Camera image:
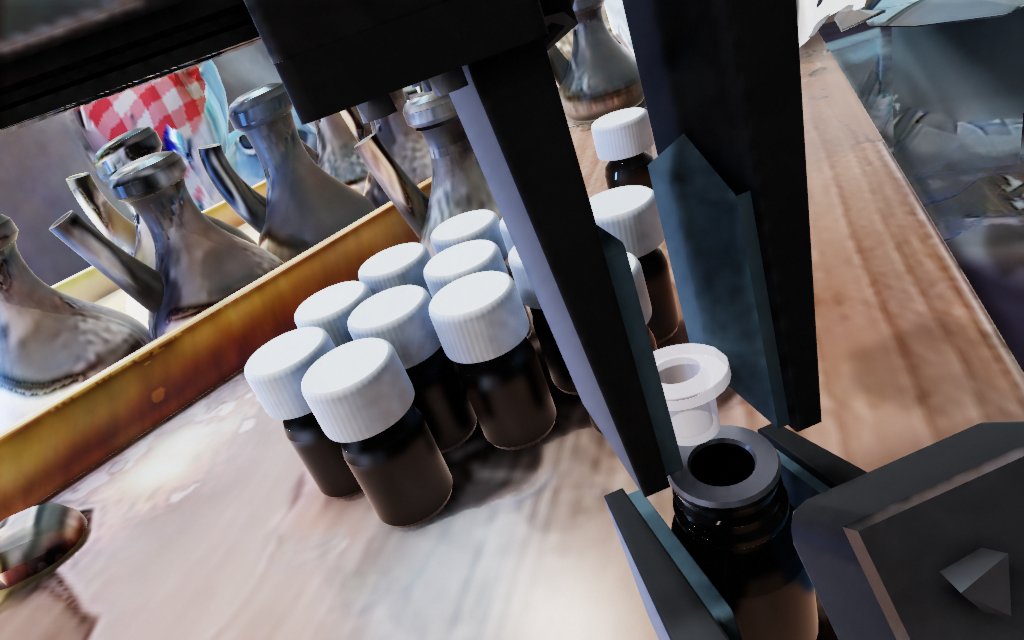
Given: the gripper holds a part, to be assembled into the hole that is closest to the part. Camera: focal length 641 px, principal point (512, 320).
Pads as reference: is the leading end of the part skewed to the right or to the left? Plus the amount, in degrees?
0°
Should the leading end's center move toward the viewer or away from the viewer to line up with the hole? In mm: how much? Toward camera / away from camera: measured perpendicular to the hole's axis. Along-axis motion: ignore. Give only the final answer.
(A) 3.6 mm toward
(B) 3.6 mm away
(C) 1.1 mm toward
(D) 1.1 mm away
A
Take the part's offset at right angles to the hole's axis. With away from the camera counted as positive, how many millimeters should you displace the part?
-3.6 mm
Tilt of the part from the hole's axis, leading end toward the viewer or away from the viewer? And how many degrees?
Toward, 4°
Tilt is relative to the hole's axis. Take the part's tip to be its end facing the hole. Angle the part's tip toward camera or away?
away
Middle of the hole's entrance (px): (721, 461)
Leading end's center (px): (691, 428)
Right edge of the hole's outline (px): (754, 456)
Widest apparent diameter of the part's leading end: 59 px
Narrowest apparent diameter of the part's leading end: 35 px
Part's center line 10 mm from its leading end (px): (679, 381)
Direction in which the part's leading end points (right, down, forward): [0.31, 0.86, 0.40]
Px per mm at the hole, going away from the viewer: 4.2
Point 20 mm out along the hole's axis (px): (703, 370)
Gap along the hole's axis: 5.3 mm
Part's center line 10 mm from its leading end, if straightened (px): (681, 383)
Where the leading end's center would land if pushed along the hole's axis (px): (696, 450)
